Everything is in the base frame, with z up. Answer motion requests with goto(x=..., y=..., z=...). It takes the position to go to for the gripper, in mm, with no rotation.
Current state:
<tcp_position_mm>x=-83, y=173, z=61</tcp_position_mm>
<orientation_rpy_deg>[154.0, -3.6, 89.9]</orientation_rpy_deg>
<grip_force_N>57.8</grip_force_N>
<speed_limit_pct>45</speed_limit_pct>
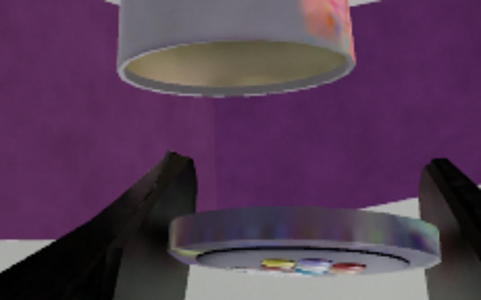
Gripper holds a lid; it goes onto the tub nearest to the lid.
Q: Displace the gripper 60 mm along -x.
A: goto(x=-143, y=173, z=61)
